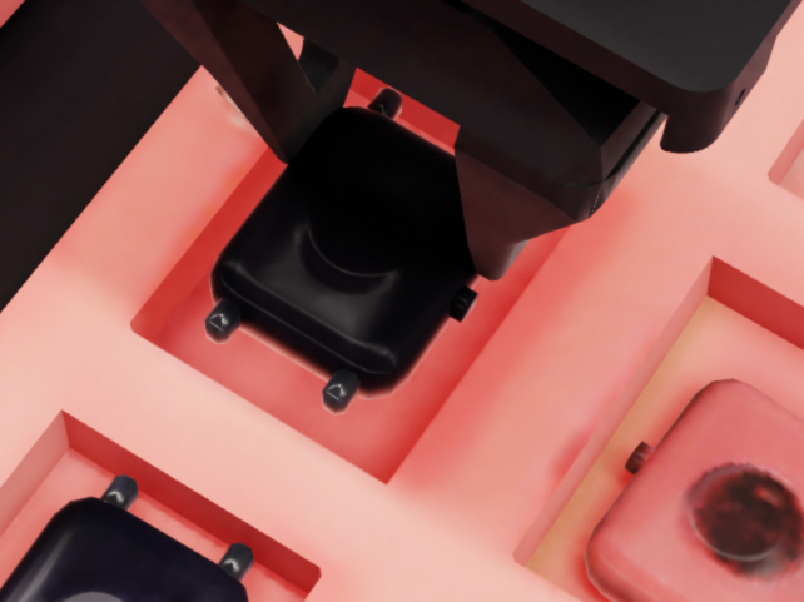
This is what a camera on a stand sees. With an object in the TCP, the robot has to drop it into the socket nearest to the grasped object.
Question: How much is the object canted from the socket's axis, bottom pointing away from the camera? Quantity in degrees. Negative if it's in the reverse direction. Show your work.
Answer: If it were straight, the object would be seen about 26° from end-on
It's seen about 27° from end-on
Its rear end leans 27 - 26 = 1° farther from the camera, so its bottom points closer to the camera
=> -1

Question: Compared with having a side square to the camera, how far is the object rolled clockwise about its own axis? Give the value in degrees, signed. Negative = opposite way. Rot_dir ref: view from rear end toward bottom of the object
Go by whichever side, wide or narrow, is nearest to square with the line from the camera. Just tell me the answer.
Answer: +31

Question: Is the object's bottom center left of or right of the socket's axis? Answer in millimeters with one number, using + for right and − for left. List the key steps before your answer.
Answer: Bottom at (362, 260), socket at (366, 257)
Gap along the axis ≈ 9.7 mm
Pushed straight in, it lands at (362, 287)
Its miss has a component of 3.5 px left
Scale that way ≈ 6.37 px/mm
Offset = 3.5 / 6.37 = 0.5 mm
=> -0.5

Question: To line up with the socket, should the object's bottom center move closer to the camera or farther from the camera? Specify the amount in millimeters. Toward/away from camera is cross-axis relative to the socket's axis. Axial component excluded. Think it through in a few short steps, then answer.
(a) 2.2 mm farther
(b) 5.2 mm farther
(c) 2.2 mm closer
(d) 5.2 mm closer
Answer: Bottom at (362, 260), socket at (366, 257)
Gap along the axis ≈ 9.7 mm
Pushed straight in, it lands at (362, 287)
Its miss has a component of 29.7 px closer to the camera
Scale that way ≈ 5.73 px/mm
Offset = 29.7 / 5.73 = 5.2 mm
=> b

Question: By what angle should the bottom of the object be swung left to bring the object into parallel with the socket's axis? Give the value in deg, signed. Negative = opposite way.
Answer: -1
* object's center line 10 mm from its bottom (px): (363, 230)
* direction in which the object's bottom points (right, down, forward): [-0.09, 0.48, 0.88]
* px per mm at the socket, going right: 6.4
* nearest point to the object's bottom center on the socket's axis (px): (366, 230)
